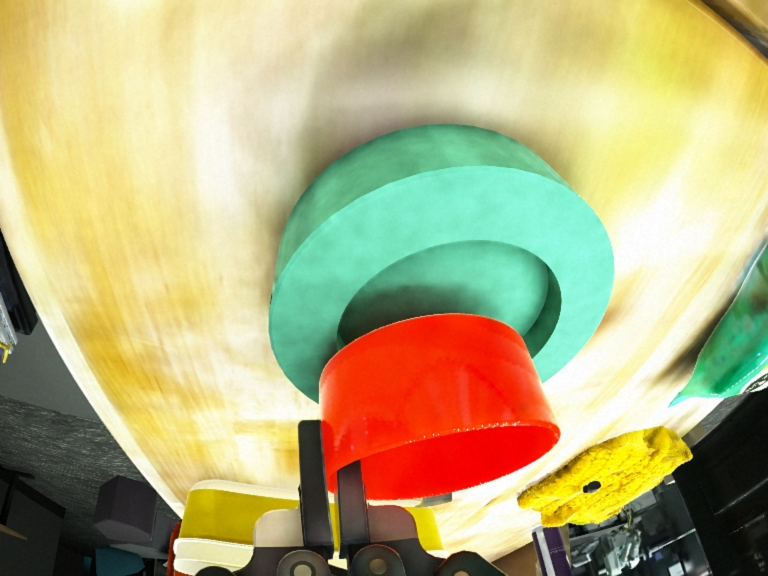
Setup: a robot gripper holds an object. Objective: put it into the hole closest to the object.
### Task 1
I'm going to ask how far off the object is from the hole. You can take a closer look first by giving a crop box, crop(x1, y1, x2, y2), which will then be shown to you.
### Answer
crop(220, 90, 650, 520)
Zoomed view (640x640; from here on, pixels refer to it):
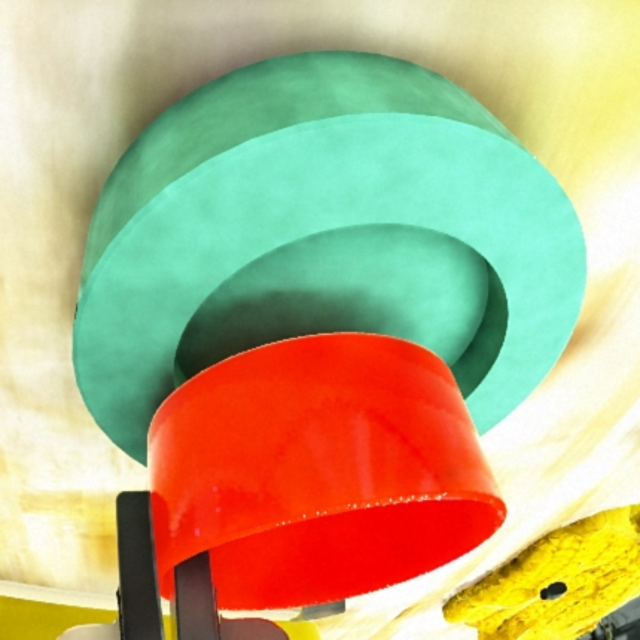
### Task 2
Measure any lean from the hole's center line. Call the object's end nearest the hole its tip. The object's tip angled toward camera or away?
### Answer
toward
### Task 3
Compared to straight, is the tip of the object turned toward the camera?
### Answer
Yes
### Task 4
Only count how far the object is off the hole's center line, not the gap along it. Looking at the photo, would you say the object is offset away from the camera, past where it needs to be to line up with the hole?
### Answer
Yes
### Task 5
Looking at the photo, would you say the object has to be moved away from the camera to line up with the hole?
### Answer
No
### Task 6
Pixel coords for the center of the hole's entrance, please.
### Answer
(348, 367)
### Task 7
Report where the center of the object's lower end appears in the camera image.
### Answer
(303, 425)
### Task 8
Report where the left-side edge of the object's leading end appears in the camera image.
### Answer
(158, 458)
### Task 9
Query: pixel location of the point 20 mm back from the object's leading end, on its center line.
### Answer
(320, 505)
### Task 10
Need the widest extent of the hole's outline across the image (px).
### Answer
343
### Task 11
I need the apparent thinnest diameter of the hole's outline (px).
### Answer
225
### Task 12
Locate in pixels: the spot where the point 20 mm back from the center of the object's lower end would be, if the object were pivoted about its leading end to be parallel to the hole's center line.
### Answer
(319, 500)
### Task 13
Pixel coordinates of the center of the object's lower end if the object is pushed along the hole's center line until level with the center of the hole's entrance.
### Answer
(299, 406)
